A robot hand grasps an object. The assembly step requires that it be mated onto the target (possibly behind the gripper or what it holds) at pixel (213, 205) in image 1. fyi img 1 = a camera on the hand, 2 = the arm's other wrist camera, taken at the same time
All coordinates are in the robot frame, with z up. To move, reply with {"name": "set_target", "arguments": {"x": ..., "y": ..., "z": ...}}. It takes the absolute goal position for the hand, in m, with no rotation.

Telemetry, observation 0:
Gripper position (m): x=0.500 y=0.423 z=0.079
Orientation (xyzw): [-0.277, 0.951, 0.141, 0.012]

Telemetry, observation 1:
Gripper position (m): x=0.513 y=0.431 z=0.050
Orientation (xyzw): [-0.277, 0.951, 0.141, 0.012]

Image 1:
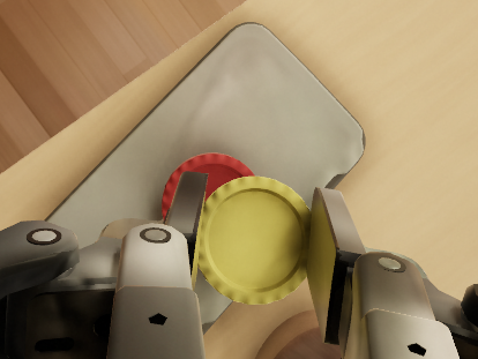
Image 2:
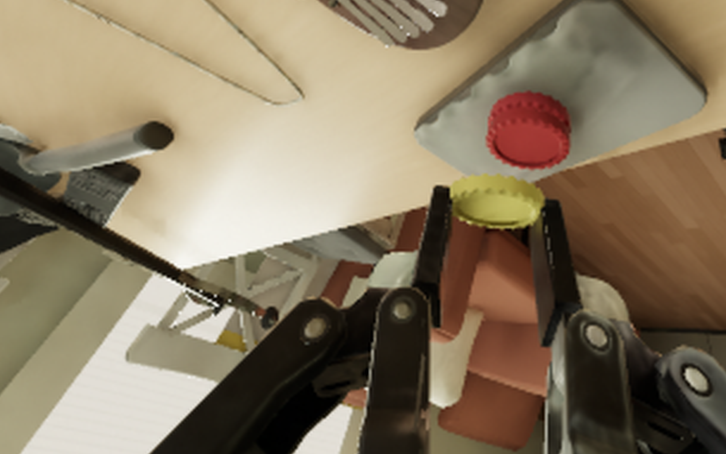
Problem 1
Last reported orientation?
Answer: [-0.277, 0.951, 0.141, 0.012]
